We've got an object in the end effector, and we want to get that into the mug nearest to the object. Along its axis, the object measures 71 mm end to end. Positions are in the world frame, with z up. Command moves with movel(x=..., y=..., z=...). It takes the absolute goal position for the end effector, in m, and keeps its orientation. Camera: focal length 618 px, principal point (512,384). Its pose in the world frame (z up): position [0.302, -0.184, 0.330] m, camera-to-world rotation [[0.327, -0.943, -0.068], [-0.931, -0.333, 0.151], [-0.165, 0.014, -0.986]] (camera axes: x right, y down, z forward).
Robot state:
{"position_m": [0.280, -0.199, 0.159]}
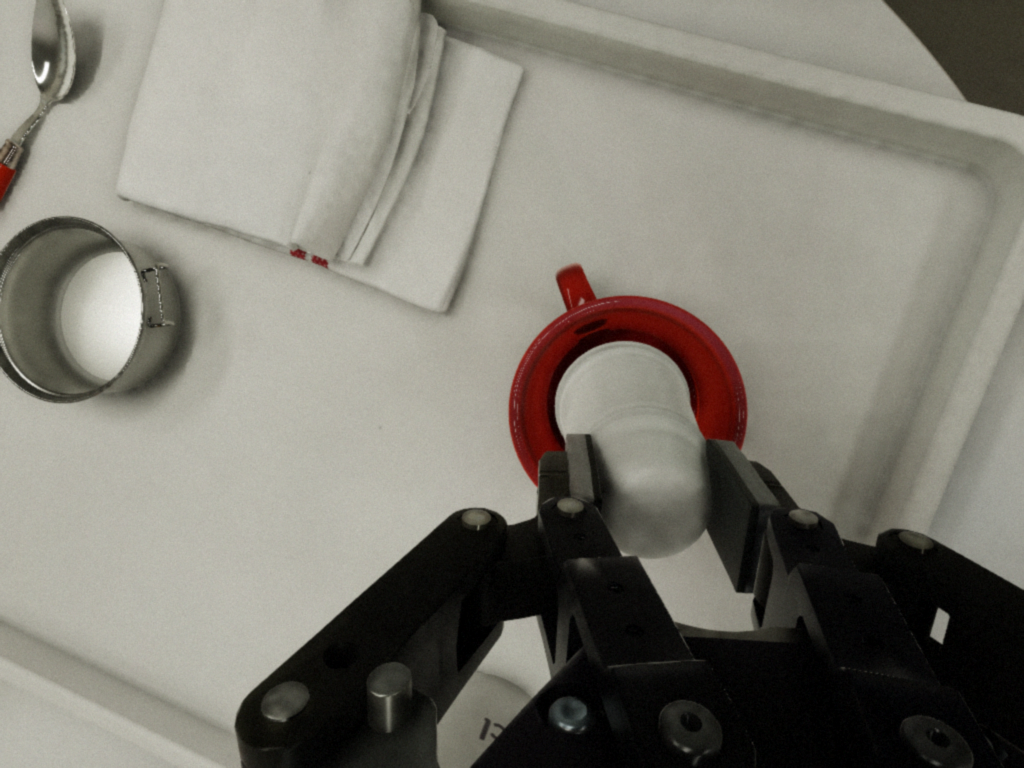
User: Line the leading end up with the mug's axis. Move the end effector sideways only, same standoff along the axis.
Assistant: movel(x=0.276, y=-0.202, z=0.159)

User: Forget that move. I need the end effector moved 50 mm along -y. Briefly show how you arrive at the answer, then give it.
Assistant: Now at [0.280, -0.199, 0.159]
Move by [0.000, -0.050, 0.000]
x: 0.280 + 0.000 = 0.280
y: -0.199 - 0.050 = -0.249
z: 0.159 + 0.000 = 0.159
Answer: movel(x=0.280, y=-0.249, z=0.159)
